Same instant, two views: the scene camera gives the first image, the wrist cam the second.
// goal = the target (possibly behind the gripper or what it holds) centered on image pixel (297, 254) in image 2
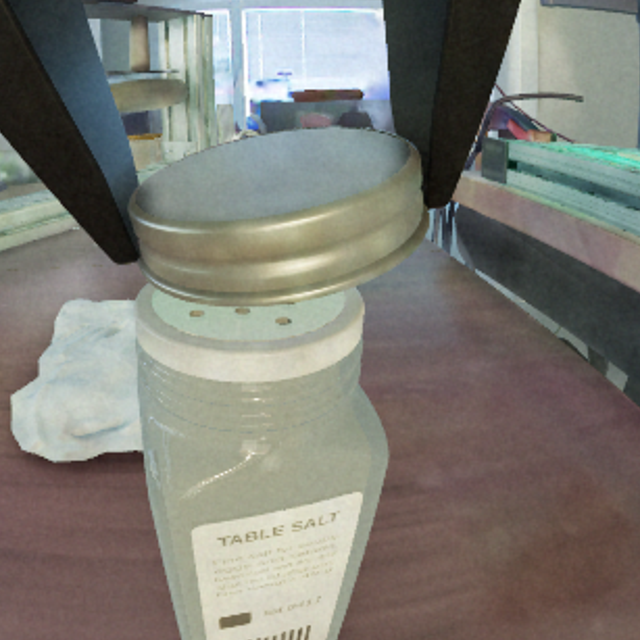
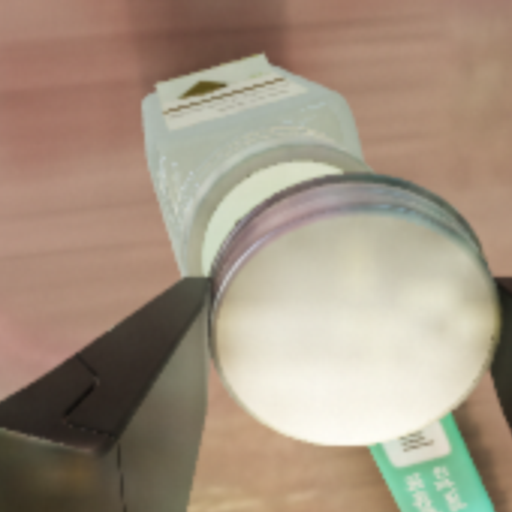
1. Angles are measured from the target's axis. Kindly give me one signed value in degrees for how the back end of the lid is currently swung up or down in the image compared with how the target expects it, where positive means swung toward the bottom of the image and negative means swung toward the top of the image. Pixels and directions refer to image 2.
+8°
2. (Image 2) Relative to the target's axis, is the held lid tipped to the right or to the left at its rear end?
left
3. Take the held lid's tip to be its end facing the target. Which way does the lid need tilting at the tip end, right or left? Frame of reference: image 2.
Left
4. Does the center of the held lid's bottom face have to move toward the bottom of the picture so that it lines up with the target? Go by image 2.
no
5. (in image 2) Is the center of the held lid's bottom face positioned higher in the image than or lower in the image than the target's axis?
lower
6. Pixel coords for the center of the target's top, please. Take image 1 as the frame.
(249, 292)
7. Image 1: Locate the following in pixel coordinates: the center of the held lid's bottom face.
(282, 227)
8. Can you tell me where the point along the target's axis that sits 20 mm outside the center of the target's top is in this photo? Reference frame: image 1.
(247, 175)
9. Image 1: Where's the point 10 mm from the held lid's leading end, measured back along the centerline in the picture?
(270, 166)
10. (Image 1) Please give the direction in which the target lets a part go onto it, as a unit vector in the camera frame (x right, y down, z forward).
[0.03, 0.94, 0.35]
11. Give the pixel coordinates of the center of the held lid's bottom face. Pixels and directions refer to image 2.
(345, 301)
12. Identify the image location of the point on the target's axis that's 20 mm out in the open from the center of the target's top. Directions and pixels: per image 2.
(328, 301)
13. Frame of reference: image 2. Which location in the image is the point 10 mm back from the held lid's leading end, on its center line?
(352, 337)
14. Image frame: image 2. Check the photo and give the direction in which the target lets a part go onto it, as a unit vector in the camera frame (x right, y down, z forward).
[-0.16, -0.33, 0.93]
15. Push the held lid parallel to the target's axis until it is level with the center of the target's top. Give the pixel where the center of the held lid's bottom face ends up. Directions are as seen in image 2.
(325, 272)
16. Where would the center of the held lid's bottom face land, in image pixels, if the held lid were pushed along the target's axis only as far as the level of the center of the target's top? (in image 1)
(281, 301)
